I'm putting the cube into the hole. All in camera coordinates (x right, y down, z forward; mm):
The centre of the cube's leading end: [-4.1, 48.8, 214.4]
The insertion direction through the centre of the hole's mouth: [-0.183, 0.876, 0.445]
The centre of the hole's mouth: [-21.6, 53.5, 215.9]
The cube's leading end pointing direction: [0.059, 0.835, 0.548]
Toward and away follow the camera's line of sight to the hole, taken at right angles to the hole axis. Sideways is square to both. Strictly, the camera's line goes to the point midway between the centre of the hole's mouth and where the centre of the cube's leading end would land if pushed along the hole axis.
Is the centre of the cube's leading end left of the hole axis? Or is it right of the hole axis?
right

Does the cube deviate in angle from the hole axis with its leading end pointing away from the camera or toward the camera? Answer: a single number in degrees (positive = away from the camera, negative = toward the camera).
8

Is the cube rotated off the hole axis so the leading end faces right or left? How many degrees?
right, 13 degrees

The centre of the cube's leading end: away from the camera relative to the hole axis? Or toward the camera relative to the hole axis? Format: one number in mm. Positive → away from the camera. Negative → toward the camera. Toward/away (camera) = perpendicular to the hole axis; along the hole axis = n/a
2.0
